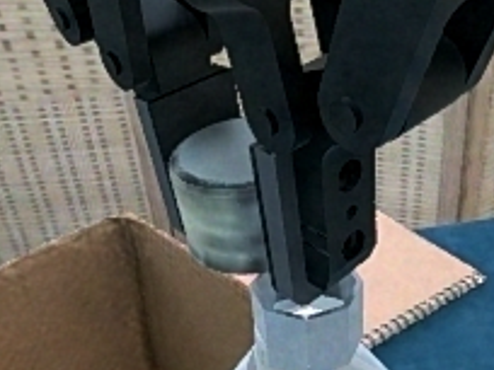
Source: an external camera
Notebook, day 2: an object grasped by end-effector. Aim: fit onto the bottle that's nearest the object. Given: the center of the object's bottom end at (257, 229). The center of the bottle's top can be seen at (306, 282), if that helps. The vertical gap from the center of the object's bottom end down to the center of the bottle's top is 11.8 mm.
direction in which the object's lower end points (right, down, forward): [0.09, 0.79, 0.60]
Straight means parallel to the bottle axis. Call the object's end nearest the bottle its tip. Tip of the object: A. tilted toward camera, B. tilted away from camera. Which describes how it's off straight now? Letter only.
B
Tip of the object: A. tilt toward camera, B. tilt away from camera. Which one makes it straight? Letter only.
A
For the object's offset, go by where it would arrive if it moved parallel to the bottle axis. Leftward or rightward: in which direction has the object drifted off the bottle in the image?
Leftward
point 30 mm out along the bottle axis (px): (298, 167)
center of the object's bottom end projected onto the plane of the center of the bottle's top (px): (262, 270)
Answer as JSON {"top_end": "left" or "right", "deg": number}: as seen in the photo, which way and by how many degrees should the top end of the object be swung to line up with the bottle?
{"top_end": "right", "deg": 3}
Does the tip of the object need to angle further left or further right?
Further left
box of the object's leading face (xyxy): [187, 190, 327, 275]
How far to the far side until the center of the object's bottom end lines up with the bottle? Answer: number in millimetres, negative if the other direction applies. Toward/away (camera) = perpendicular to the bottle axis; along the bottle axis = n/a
-6.2
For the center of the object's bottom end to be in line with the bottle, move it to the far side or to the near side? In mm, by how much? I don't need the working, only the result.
near side, 6.2 mm
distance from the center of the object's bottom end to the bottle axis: 11.8 mm
